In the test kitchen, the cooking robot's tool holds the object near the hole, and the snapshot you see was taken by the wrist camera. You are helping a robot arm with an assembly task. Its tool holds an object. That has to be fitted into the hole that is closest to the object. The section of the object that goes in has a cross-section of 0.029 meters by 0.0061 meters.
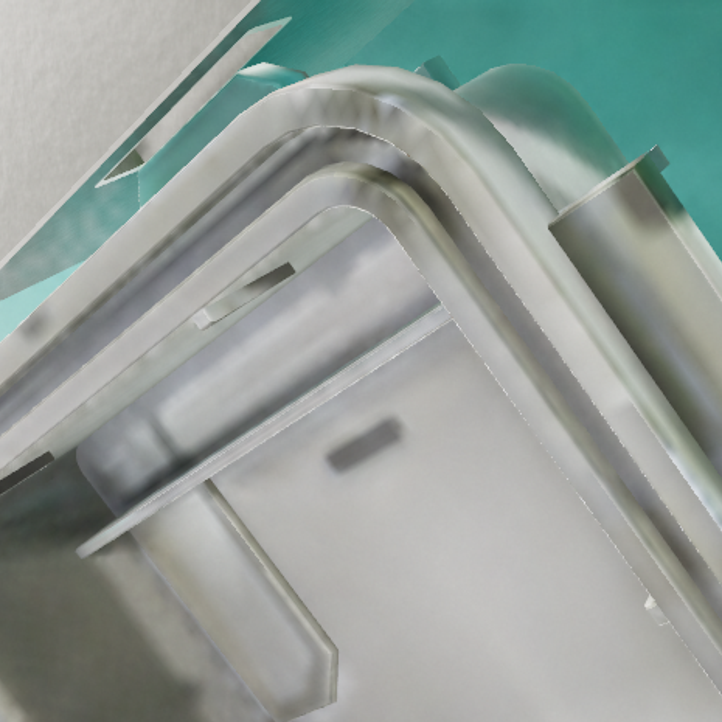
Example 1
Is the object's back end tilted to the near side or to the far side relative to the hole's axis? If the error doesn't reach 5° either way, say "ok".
ok

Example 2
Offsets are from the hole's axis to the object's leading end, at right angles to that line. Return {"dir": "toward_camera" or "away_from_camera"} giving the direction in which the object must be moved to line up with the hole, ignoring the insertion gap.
{"dir": "away_from_camera"}

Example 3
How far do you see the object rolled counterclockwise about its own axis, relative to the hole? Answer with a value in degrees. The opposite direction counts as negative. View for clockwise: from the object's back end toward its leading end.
0

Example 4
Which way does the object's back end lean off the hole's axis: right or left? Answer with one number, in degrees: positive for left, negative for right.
0

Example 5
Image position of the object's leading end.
[198, 118]

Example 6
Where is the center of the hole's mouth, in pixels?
[188, 106]

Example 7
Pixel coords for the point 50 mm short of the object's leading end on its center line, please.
[446, 460]

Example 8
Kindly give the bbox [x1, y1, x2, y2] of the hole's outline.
[100, 23, 285, 182]

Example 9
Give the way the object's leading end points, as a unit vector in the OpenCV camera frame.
[-0.58, -0.81, -0.10]

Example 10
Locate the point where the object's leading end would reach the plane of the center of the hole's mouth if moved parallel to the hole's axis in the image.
[187, 102]
